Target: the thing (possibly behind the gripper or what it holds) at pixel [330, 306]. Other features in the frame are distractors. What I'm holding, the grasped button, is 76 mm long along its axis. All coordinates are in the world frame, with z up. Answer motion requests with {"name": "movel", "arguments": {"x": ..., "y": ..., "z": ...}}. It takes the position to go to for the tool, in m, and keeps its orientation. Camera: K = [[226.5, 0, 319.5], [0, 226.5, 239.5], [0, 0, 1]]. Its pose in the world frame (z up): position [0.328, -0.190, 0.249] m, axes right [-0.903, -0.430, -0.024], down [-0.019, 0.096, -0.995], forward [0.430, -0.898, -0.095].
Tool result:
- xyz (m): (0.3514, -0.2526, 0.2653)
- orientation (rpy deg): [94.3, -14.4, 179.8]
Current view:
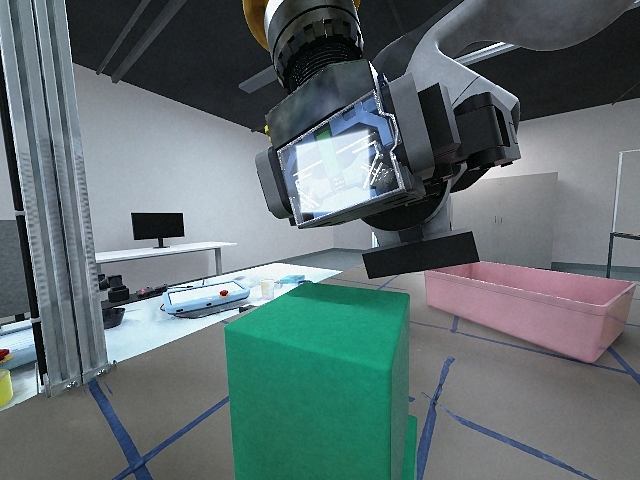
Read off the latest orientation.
[94.3, -14.4, 179.8]
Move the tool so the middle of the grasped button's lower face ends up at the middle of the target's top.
{"name": "movel", "arguments": {"x": 0.3624, "y": -0.2519, "z": 0.2341}}
